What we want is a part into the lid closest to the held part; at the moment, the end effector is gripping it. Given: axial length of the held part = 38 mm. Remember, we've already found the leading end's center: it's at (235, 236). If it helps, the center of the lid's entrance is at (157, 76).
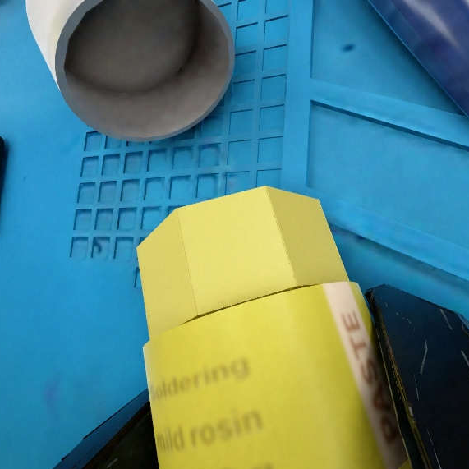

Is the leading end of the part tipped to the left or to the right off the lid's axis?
Right
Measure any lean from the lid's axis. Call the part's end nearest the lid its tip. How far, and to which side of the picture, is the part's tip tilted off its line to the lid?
15° to the right
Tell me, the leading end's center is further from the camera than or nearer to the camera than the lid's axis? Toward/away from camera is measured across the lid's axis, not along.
Further
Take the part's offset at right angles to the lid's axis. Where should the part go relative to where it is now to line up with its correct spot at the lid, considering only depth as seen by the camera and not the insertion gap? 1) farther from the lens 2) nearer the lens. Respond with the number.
2
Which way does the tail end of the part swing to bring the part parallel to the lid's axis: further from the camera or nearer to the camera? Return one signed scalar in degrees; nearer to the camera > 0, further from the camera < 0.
-2
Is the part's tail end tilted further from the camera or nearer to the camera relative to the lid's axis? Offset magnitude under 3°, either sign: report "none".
none
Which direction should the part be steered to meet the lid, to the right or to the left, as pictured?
It should be steered to the right.
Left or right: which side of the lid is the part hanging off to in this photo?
left
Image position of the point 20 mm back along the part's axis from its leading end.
(267, 357)
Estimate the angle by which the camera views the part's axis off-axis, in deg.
68
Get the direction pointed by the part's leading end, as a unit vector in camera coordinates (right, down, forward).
[-0.29, -0.90, 0.34]
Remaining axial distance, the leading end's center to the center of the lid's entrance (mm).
37 mm
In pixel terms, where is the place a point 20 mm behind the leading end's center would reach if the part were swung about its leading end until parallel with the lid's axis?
(298, 342)
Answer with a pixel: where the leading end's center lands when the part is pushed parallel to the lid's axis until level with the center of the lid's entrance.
(147, 89)
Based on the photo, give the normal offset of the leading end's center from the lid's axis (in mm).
4
